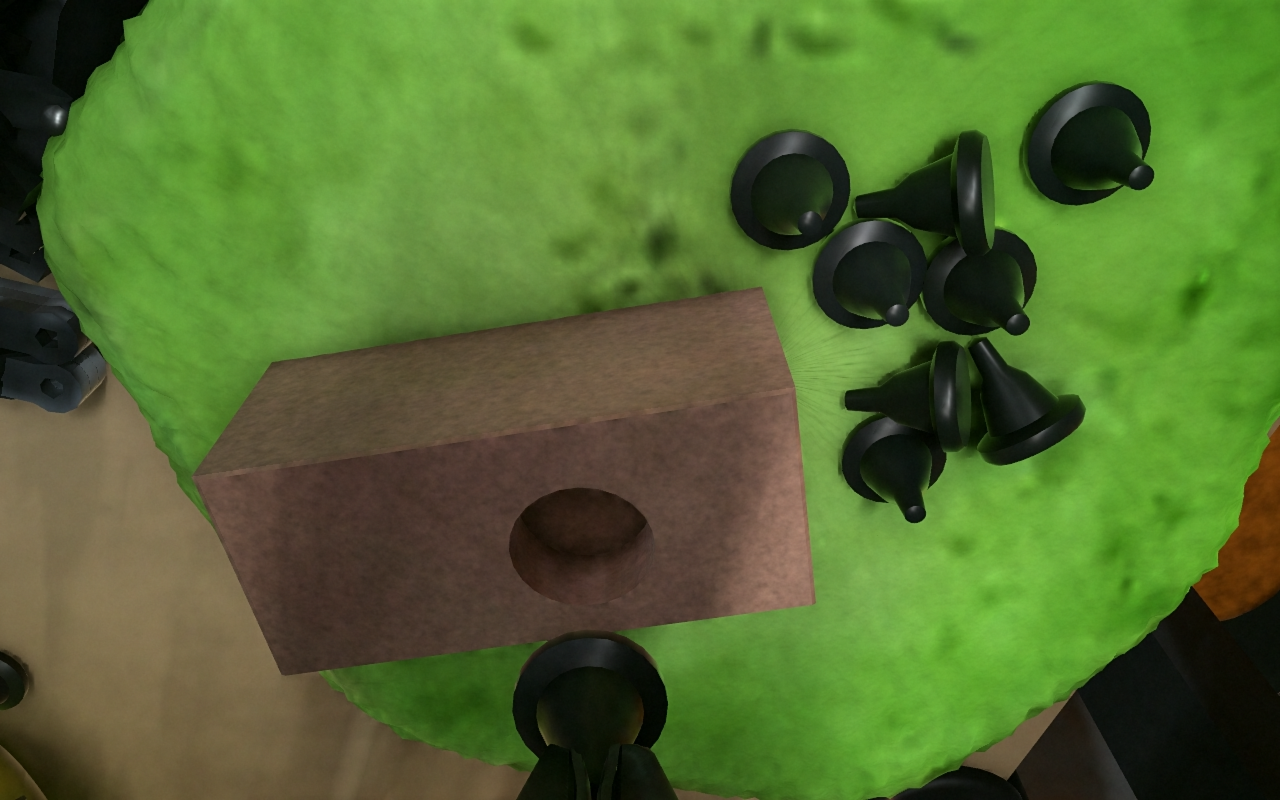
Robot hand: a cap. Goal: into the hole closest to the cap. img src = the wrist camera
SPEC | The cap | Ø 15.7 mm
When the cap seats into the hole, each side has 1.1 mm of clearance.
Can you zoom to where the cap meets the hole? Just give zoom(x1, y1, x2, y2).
zoom(370, 260, 910, 800)
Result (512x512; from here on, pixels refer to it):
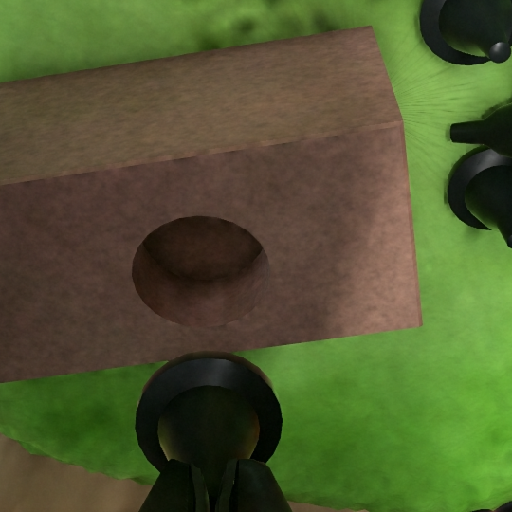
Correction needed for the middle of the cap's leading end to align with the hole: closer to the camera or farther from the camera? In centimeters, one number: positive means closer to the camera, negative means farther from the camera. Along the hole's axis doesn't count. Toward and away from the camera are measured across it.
0.17
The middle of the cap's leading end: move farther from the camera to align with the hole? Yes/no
No
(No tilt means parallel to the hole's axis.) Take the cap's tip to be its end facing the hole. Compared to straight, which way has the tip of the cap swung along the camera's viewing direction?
Away from the camera
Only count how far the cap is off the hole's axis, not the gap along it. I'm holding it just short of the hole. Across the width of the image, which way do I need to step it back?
To the left.
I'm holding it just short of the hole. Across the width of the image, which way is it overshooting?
To the right.
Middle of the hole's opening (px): [201, 273]
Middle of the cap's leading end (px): [209, 410]
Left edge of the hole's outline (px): [131, 270]
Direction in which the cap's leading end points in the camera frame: [-0.03, -0.27, 0.96]
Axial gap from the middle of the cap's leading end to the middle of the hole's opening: 2.22 cm
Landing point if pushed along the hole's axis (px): [214, 284]
